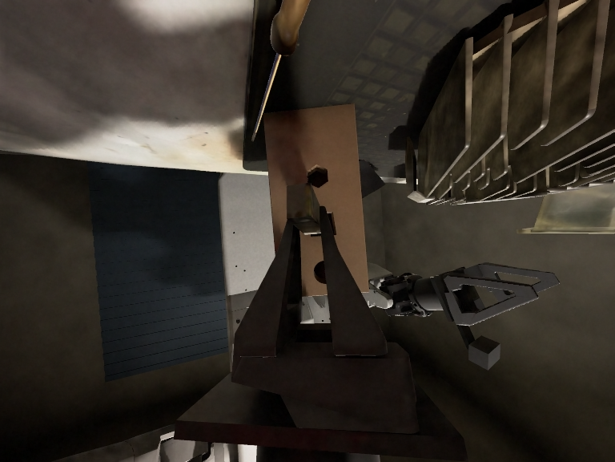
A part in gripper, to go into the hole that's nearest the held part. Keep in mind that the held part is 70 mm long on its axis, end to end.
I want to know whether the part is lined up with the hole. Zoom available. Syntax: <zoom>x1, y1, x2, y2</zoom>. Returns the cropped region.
<zoom>270, 170, 370, 270</zoom>
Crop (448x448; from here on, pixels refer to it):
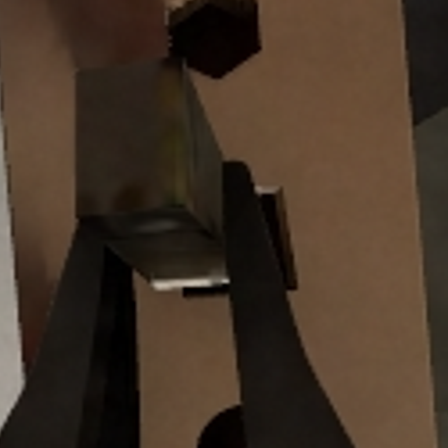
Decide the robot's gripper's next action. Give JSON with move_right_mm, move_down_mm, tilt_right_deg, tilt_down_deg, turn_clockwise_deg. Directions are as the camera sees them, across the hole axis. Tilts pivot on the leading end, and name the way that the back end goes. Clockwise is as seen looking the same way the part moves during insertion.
{"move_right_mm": 6.7, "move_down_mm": -0.4, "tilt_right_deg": 7, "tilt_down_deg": 9, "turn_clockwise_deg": 0}
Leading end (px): (196, 244)
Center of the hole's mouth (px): (230, 242)
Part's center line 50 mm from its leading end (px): (151, 180)
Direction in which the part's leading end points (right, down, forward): [0.15, 0.14, 0.98]
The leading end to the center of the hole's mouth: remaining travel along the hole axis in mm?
Unclear from nearly end-on: probably 0 to 18 mm. A look from the side would help.
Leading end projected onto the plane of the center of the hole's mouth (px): (196, 244)
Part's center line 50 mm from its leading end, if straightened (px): (196, 236)
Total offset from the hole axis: 6.7 mm
